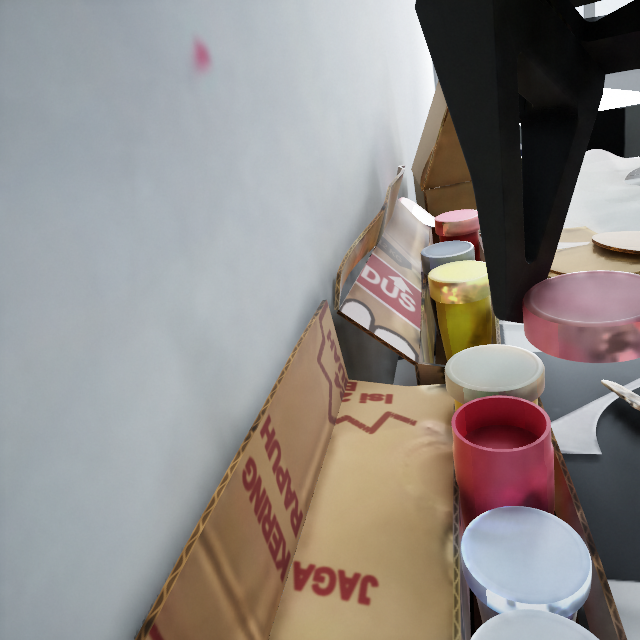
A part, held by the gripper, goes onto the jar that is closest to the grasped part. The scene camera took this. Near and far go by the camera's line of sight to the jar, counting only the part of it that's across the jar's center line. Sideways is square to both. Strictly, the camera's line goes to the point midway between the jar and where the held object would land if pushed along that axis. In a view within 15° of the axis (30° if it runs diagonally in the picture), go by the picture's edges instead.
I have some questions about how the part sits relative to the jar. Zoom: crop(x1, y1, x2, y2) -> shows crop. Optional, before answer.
crop(370, 250, 640, 520)
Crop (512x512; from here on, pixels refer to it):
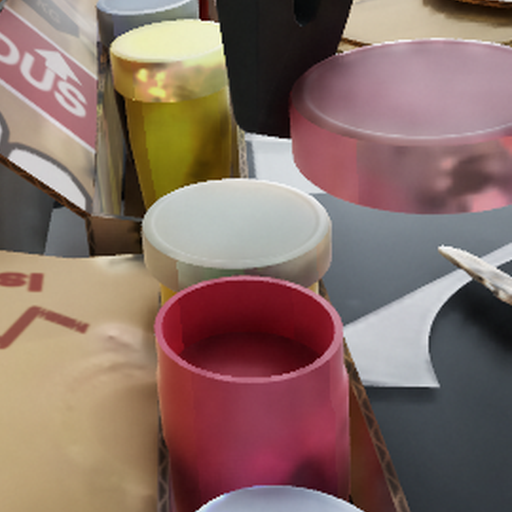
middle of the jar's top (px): (245, 325)
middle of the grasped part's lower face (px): (423, 150)
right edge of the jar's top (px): (343, 329)
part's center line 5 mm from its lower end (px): (423, 114)
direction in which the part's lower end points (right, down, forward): [0.22, 0.88, 0.41]
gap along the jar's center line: 25.1 mm
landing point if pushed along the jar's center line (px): (421, 318)
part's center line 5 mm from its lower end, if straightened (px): (423, 114)

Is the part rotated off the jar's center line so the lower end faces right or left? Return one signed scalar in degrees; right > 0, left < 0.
1

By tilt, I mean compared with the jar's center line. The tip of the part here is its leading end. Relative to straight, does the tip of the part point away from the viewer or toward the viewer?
away

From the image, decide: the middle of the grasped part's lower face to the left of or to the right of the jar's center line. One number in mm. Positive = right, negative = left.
22.2

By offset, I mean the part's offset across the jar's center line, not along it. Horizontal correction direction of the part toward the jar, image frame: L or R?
L
